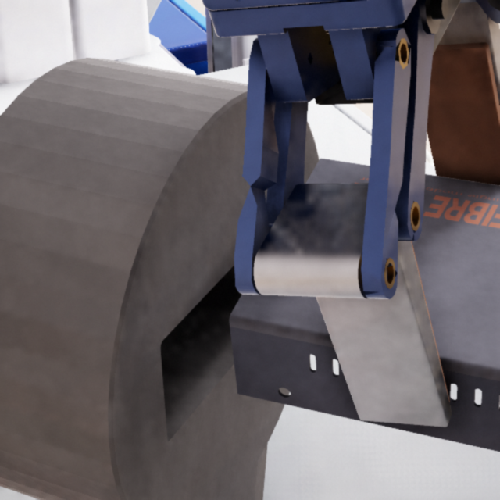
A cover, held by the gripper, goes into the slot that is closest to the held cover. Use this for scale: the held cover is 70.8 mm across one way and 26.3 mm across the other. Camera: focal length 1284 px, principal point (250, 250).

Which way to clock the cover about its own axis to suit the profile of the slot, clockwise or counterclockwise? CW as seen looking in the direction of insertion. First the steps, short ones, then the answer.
Across its leading end, its midline runs from (278, 230) to (284, 305)
Matched to the slot, that would run from (280, 226) to (282, 309)
So it's rolled about 8° counterclockwise
Answer: Clockwise
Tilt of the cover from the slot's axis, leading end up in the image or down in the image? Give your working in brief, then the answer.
Leading end at (281, 269)
50 mm back along its center line: (464, 302)
If it were straight, that would be at (459, 311)
The difference has a component of 9.9 px up in the image
At about 3.92 px/mm, that's 9.9 / 3.92 = 2.5 mm
Its back end leans asin(2.5 / 50) = 3° that way, so its leading end points down in the image
Answer: Down
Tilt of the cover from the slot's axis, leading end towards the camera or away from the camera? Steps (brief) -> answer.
If it were straight, the cover would be seen about 68° from end-on
It's seen about 73° from end-on
Its back end leans 73 - 68 = 5° away from the camera, so its leading end points towards the camera
Answer: Towards
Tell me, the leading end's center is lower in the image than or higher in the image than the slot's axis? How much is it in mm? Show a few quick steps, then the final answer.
Leading end at (281, 269), slot at (233, 316)
Gap along the axis ≈ 9.9 mm
Pushed straight in, it lands at (248, 261)
Its miss has a component of 57.5 px up in the image
Scale that way ≈ 3.68 px/mm
Offset = 57.5 / 3.68 = 15.6 mm
Answer: 15.6 mm higher
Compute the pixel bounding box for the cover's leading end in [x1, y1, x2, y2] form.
[228, 156, 325, 393]
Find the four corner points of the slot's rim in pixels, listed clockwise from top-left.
(291, 205), (292, 295), (167, 442), (160, 343)
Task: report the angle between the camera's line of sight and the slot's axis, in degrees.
67
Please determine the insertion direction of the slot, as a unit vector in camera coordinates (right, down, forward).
[-0.89, -0.21, 0.40]
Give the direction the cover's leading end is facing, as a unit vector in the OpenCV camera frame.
[-0.93, -0.17, 0.33]
